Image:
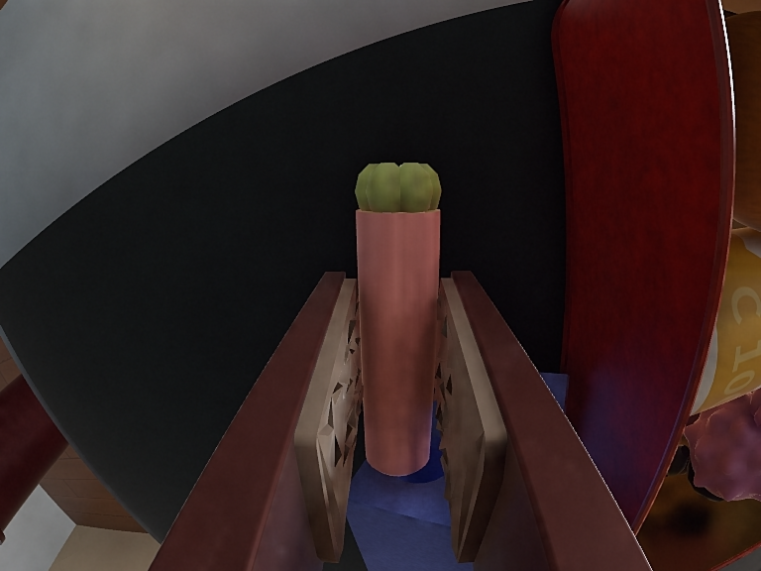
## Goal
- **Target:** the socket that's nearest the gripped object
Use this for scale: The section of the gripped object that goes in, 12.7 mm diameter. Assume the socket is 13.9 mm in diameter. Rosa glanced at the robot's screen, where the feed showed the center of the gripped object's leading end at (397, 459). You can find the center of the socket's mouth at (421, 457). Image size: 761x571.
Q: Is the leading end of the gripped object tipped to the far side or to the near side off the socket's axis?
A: near side
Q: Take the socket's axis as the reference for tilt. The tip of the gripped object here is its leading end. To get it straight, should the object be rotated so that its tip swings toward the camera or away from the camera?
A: Away from the camera
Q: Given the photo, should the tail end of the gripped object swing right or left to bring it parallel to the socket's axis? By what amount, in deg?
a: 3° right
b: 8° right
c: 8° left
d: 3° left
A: c
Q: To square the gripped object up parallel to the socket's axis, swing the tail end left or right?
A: left
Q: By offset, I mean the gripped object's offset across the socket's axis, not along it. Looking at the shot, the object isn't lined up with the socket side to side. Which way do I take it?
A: Right
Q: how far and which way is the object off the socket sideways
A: 5 mm left
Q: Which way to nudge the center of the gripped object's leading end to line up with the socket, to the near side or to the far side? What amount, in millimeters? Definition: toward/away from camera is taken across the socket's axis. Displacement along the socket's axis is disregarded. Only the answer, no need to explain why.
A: far side, 2 mm
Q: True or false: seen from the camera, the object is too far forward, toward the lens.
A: True
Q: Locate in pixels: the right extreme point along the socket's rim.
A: (454, 451)
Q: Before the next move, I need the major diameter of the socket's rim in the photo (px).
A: 68 px
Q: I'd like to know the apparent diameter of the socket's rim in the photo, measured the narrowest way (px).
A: 48 px
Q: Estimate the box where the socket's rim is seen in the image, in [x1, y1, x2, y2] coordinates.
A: [387, 434, 455, 483]
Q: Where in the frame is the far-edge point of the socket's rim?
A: (416, 435)
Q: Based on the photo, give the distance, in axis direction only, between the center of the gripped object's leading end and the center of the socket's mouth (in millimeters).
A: 3 mm
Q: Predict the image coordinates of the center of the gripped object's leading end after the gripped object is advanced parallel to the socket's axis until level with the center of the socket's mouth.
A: (399, 468)
